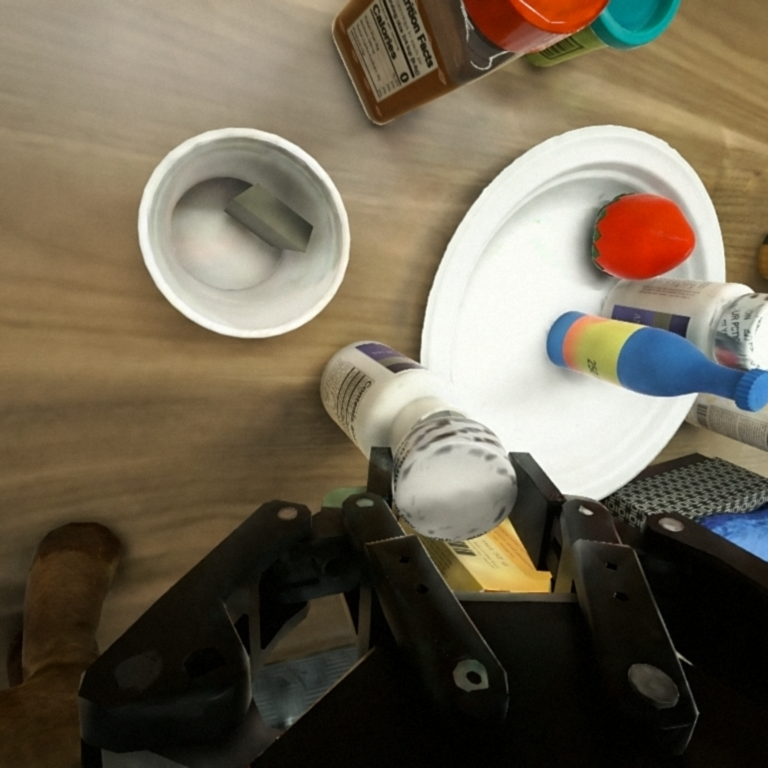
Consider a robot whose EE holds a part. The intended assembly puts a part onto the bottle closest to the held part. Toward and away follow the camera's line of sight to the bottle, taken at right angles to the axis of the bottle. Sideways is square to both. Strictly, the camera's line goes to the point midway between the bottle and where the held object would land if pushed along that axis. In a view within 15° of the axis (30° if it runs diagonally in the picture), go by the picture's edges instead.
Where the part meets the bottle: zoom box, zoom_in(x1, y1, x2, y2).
zoom_in(340, 370, 520, 550)
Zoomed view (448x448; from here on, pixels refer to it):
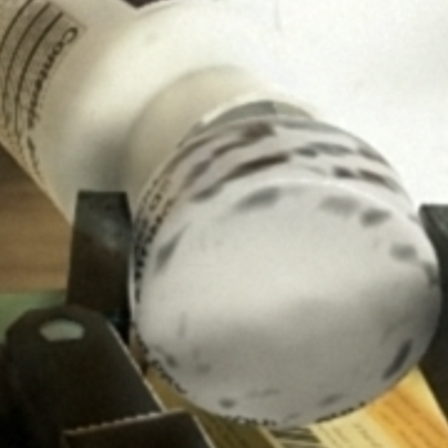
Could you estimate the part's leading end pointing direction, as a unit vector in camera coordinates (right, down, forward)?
[0.00, -0.40, 0.92]
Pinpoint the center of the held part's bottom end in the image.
(270, 233)
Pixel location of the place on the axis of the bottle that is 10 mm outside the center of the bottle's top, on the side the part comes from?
(287, 220)
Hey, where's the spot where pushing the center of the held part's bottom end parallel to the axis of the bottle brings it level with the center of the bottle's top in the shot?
(231, 200)
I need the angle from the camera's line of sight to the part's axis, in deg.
34 degrees
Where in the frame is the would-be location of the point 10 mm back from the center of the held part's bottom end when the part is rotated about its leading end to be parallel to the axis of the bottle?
(309, 266)
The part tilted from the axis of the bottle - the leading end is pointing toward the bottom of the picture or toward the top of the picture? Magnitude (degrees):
Up, 20 degrees
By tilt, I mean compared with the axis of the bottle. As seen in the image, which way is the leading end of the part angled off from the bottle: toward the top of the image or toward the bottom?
top
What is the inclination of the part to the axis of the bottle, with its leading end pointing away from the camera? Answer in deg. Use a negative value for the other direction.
13
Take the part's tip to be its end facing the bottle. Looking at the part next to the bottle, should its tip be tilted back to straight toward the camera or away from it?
Its tip should be tilted back toward the camera.
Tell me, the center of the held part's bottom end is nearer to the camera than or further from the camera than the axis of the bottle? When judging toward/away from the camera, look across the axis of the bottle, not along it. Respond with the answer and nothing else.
Nearer
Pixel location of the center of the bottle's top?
(252, 192)
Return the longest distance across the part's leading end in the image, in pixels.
281 px
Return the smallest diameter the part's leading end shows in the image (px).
234 px
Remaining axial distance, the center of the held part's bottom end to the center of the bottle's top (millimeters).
11.3 mm
